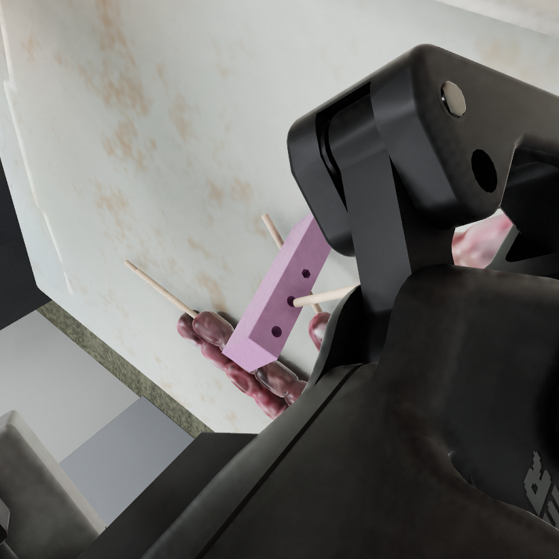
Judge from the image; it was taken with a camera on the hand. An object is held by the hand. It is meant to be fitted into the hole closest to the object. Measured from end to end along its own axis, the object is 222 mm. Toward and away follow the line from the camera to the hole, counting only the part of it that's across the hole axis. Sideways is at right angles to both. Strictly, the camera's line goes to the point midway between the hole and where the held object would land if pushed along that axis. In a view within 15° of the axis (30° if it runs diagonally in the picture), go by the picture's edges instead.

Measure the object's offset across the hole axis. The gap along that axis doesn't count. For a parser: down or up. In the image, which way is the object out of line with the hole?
down
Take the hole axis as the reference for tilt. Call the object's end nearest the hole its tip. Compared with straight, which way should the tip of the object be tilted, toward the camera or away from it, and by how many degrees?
Away from the camera, 2°
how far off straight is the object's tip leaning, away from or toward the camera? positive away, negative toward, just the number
-2°
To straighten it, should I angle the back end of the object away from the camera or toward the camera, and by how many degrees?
Toward the camera, 2 degrees
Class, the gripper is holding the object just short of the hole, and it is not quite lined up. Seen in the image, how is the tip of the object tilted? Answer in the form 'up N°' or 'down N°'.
up 10°
